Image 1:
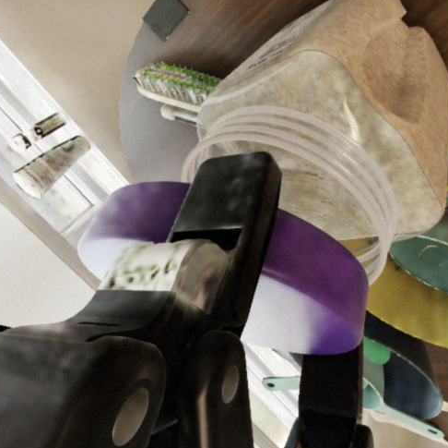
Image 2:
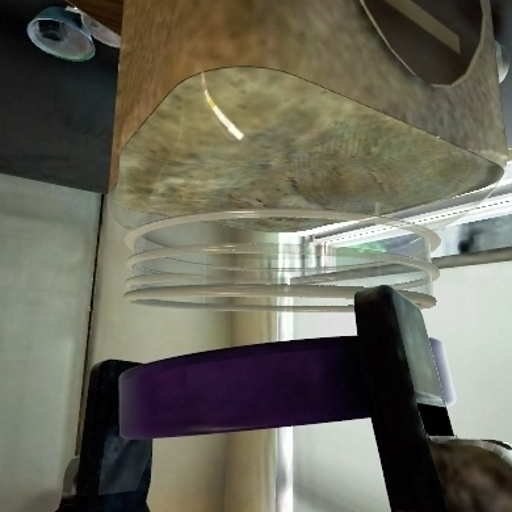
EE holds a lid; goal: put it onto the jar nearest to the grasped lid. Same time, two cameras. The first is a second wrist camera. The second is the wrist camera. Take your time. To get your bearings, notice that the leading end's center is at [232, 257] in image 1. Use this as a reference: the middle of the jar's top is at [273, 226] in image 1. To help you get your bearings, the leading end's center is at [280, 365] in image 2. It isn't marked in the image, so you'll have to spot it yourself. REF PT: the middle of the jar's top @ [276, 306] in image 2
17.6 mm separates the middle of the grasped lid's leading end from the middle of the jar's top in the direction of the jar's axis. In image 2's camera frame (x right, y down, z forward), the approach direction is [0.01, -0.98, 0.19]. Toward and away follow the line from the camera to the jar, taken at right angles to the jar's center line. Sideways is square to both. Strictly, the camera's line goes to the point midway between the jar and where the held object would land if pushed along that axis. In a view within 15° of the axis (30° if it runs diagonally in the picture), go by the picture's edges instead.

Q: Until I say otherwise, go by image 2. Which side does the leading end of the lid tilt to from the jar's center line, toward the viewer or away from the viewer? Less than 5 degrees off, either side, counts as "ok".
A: Away
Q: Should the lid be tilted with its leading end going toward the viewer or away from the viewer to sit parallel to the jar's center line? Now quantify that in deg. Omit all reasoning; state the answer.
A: Toward, 11 degrees
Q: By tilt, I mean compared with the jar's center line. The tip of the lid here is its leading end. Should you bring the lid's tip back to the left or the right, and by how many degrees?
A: The right, 7°
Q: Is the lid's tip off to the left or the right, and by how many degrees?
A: The left, 7°
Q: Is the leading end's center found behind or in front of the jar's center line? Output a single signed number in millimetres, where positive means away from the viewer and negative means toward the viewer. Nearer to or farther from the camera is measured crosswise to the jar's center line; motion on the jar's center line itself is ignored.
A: 8
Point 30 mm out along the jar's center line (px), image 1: [233, 300]
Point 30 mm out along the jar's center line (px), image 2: [276, 412]
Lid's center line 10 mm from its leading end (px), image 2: [284, 399]
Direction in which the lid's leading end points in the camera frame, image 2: [-0.09, -0.92, 0.38]
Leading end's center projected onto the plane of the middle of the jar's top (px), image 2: [280, 308]
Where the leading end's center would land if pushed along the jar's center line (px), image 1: [256, 218]
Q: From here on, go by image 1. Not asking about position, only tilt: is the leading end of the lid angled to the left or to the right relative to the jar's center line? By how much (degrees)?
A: Left, 12 degrees
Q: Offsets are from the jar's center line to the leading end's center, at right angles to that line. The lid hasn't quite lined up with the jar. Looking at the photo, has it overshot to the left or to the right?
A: It has overshot to the left.
